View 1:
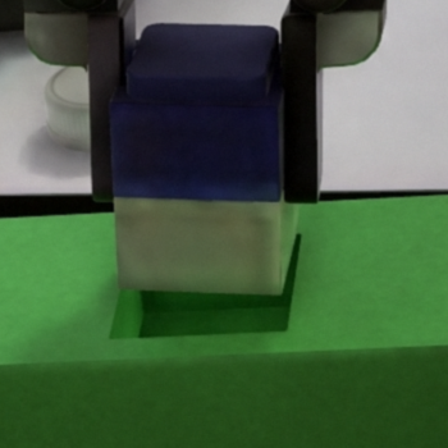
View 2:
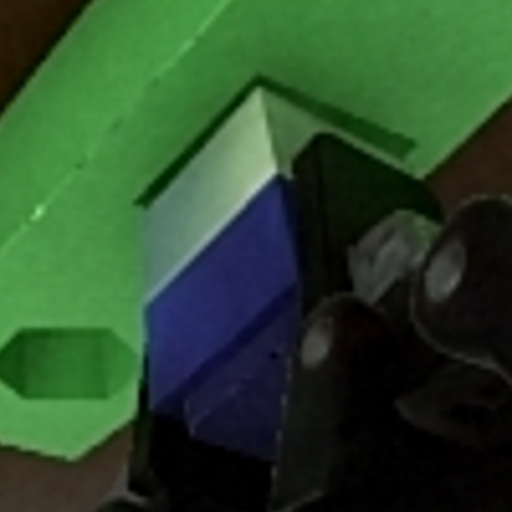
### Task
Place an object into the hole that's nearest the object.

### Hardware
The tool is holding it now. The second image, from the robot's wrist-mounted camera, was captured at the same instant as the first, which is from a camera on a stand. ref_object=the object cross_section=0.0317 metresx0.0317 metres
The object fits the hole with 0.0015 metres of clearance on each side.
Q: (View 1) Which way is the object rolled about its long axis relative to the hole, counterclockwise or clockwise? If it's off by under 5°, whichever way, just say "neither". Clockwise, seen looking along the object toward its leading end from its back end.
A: neither
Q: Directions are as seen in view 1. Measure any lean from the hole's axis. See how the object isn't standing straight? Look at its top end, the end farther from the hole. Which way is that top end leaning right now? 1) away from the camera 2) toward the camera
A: 1
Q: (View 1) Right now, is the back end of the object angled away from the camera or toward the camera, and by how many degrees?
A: Away from the camera, 5 degrees
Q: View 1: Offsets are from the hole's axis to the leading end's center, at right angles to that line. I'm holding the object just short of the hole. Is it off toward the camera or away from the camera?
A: It's off away from the camera.
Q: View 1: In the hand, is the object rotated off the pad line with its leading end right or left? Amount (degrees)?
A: 0°
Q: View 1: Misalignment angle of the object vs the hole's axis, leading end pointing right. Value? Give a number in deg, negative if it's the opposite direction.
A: -6
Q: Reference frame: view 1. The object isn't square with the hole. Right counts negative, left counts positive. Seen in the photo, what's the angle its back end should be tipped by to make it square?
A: 6°
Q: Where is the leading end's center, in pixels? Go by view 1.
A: (210, 256)
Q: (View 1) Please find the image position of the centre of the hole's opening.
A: (207, 285)
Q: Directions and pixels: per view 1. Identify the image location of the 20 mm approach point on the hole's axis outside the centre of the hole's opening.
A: (193, 198)
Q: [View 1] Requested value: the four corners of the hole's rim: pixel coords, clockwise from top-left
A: (131, 242), (301, 233), (287, 331), (108, 339)
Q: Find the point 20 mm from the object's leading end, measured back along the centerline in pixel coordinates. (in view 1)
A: (207, 163)
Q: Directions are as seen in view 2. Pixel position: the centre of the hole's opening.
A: (276, 175)
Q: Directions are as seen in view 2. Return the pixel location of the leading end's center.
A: (277, 192)
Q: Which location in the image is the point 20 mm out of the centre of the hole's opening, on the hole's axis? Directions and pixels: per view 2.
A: (299, 271)
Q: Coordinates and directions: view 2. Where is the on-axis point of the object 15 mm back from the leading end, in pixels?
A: (290, 258)
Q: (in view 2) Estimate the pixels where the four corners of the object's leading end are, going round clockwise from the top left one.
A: (258, 84), (413, 165), (293, 283), (139, 216)
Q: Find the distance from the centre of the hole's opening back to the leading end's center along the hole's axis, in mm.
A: 5.4 mm
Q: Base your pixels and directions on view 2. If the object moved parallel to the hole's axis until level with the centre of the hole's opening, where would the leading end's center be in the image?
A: (271, 168)
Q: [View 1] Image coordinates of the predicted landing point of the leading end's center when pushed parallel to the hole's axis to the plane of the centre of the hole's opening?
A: (213, 279)
